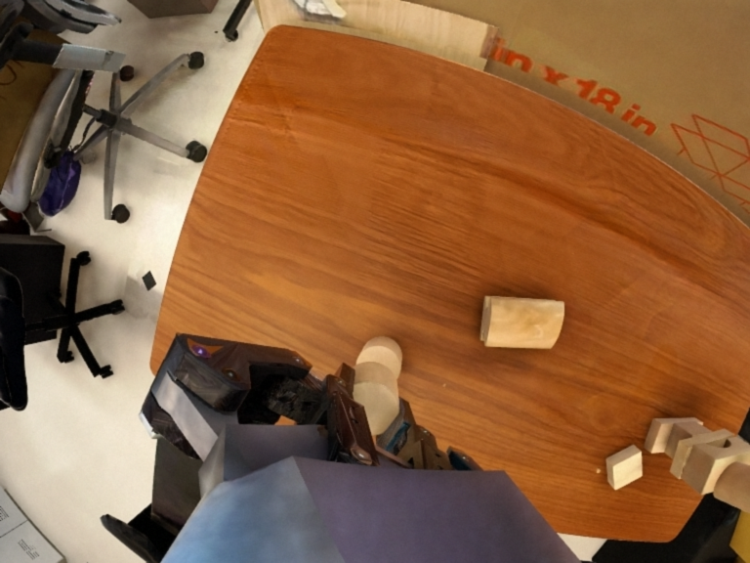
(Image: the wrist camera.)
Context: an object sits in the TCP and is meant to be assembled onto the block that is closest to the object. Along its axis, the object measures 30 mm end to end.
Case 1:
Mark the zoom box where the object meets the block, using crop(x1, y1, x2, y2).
crop(320, 320, 420, 420)
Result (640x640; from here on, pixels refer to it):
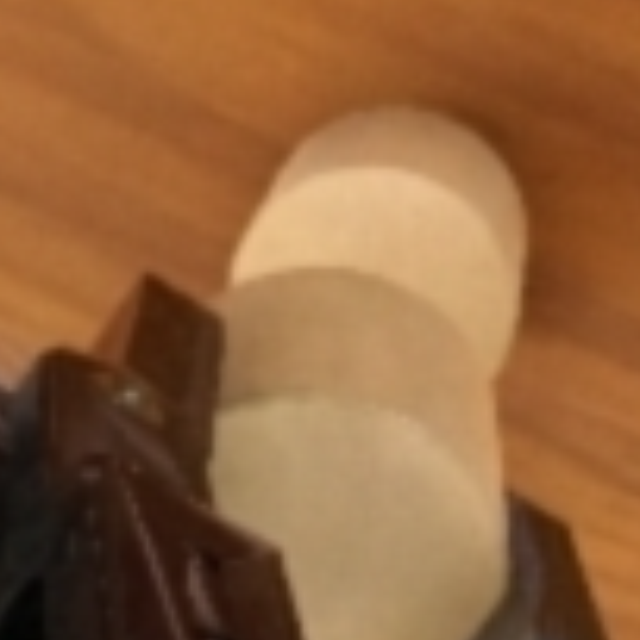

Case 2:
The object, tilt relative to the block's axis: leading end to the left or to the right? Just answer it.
left

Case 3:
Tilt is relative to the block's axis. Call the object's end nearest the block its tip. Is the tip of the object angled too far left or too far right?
Too far left
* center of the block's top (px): (371, 305)
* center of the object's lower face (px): (322, 421)
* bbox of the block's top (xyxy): [228, 166, 516, 440]
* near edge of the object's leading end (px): (381, 270)
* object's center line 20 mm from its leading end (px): (312, 520)
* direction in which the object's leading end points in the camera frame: [0.03, -0.09, 1.00]
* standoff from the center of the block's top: 0.0356 m
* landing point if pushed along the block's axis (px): (367, 305)
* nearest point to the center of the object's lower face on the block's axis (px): (327, 421)
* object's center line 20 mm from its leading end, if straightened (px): (288, 506)
